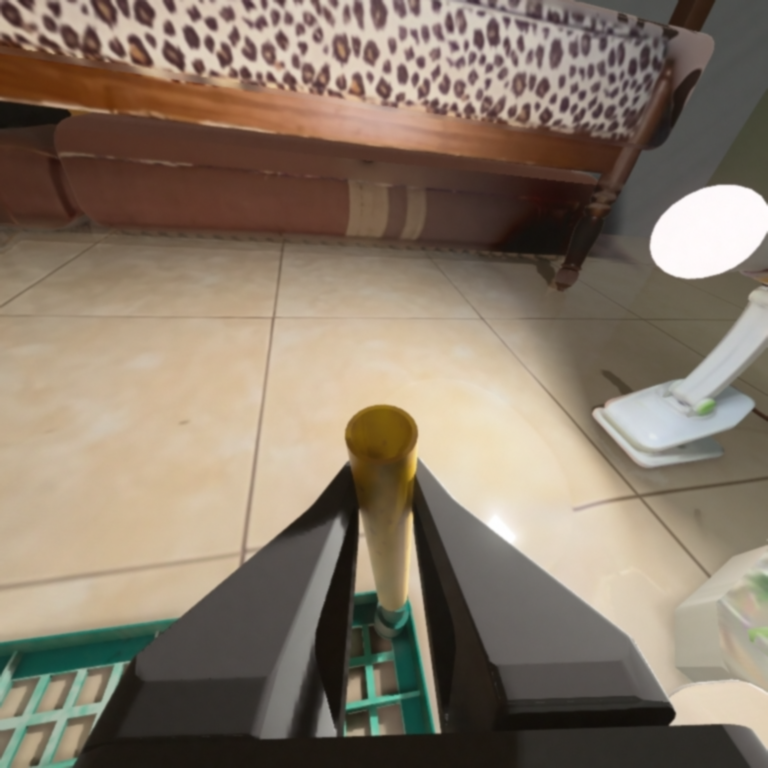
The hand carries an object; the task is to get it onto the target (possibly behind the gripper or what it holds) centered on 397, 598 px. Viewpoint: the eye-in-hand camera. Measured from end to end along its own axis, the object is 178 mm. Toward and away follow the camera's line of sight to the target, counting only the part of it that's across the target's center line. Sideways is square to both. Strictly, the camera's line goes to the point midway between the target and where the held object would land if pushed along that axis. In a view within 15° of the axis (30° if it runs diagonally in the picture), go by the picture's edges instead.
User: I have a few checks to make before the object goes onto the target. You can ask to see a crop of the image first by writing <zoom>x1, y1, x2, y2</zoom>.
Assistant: <zoom>330, 530, 430, 630</zoom>
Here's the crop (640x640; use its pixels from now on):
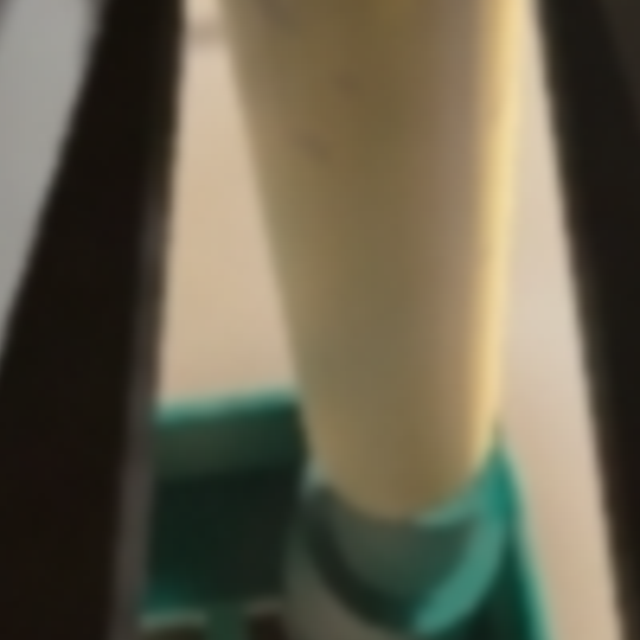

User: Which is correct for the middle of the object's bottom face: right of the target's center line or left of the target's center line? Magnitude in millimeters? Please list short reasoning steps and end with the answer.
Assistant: Bottom at (399, 405), target at (429, 439)
Gap along the axis ≈ 9.4 mm
Pushed straight on, it lands at (387, 438)
Its miss has a component of 40.0 px left
Scale that way ≈ 9.87 px/mm
Offset = 40.0 / 9.87 = 4.1 mm
Answer: 4.1 mm left

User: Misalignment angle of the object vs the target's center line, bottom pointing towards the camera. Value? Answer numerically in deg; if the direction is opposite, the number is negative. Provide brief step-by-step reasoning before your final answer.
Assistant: Bottom at (399, 405)
50 mm back along its center line: (389, 264)
If it were straight, that would be at (470, 194)
The difference has a component of 95.5 px towards the camera
At about 11.84 px/mm, that's 95.5 / 11.84 = 8.1 mm
Its top leans asin(8.1 / 50) = 9° that way, so its bottom points away from the camera
Answer: -9

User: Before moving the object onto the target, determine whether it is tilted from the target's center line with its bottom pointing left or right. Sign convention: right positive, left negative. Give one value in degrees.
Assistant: 5
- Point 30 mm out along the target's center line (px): (471, 327)
